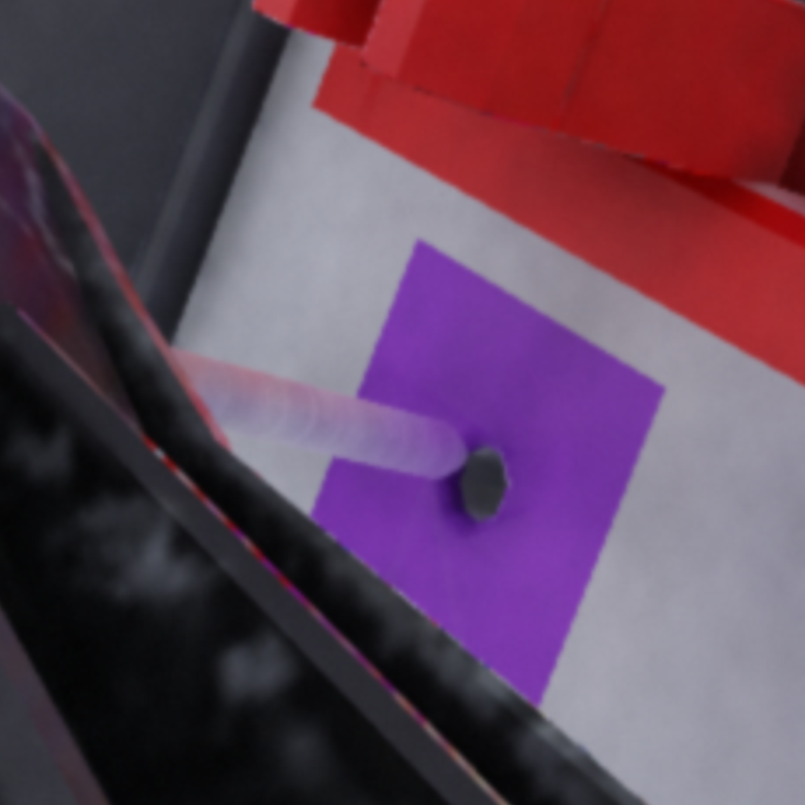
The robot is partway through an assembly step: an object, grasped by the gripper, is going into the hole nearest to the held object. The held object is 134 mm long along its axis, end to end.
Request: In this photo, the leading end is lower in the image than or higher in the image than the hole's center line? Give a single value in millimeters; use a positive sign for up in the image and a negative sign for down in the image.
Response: 2.2

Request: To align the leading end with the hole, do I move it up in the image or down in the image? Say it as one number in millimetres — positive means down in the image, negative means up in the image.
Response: 2.2

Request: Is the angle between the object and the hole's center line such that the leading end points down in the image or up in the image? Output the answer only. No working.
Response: Down

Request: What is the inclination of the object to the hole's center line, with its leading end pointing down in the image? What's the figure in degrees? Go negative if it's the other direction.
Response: 2

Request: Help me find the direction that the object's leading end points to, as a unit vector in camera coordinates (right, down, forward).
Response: [0.49, 0.28, 0.82]

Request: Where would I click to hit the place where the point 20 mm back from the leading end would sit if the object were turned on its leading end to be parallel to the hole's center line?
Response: (289, 429)

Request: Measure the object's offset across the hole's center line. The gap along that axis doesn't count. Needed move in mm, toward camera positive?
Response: -1.9 mm

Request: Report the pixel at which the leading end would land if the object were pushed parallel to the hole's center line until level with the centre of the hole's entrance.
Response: (484, 458)

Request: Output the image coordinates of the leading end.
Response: (454, 454)

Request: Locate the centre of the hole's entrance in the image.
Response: (466, 481)

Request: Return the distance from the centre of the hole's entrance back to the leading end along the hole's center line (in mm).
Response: 3.9

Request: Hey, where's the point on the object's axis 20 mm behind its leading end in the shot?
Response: (354, 429)

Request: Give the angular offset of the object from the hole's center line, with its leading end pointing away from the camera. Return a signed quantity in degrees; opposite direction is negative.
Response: 19

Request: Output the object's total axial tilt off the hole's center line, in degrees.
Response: 19

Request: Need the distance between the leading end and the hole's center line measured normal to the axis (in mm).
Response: 2.9
